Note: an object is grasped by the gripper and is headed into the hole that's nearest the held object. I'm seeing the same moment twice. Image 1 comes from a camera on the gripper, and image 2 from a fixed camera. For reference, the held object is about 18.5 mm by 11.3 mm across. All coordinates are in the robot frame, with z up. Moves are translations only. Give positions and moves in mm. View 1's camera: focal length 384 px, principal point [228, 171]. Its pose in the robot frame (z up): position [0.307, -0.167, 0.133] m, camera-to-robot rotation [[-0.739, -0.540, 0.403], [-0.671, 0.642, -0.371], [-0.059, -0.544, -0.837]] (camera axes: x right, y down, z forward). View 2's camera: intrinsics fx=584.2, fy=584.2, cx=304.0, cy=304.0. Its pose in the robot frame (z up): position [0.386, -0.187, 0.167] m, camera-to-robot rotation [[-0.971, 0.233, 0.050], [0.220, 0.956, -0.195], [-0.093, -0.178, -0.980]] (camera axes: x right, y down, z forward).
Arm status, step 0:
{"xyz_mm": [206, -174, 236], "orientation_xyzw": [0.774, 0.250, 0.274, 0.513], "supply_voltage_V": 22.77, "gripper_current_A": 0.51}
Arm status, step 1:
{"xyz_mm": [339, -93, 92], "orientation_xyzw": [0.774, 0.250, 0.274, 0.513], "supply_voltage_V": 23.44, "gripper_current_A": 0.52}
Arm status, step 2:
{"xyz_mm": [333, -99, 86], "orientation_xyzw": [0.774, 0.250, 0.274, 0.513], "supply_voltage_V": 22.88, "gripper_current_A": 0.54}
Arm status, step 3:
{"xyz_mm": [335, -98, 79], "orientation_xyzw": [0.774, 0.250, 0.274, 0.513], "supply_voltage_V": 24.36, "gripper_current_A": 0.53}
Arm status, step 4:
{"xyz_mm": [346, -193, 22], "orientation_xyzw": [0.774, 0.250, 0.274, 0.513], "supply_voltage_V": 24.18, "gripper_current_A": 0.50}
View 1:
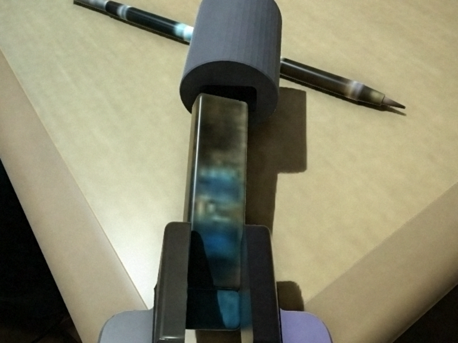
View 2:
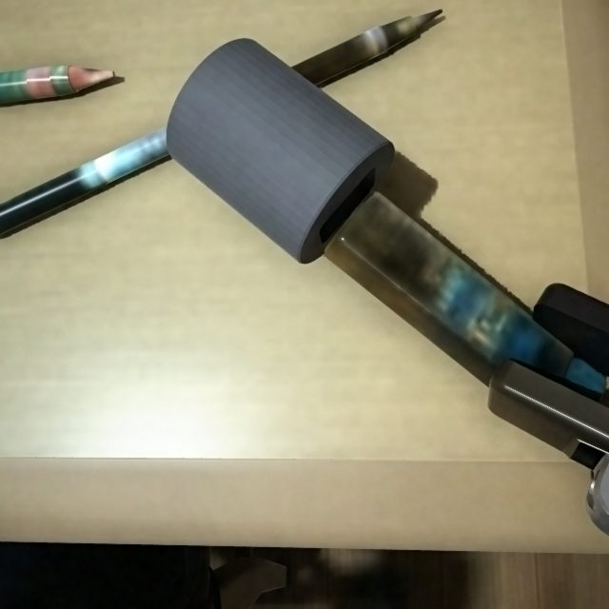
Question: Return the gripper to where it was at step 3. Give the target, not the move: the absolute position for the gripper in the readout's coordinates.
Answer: [335, -98, 79]
